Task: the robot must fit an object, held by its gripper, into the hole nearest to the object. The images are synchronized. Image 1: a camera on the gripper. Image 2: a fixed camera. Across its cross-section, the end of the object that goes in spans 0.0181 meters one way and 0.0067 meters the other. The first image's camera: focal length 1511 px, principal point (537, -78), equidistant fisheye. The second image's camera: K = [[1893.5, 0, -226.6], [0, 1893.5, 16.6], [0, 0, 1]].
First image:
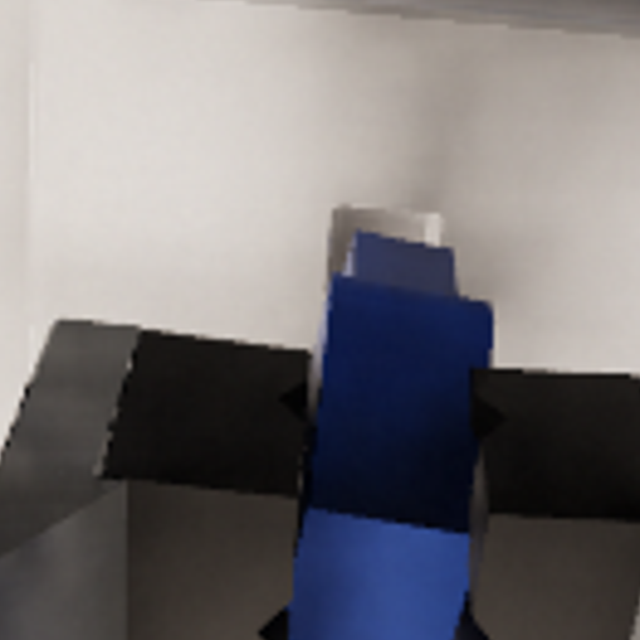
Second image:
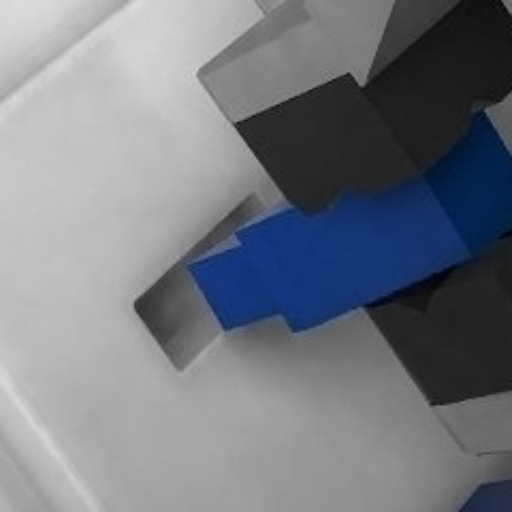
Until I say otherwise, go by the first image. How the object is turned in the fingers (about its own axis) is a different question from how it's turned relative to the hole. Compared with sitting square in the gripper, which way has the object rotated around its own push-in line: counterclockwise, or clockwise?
It has rotated clockwise, by 6 degrees.
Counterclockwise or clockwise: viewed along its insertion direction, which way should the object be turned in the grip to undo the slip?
It should be turned counterclockwise in the grip.
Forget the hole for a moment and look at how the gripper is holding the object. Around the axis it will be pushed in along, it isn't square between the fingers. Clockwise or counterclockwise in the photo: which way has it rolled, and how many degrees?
clockwise, 6 degrees
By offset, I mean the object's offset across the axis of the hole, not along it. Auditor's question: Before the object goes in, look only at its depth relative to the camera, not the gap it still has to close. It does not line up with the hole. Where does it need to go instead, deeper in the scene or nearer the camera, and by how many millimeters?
Deeper in the scene, 2 mm
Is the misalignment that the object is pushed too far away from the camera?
No
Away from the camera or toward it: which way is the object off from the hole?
toward
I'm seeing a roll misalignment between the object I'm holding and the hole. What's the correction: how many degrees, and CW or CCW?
7° CCW
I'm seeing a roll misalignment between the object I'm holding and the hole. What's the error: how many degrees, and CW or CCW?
7° CW
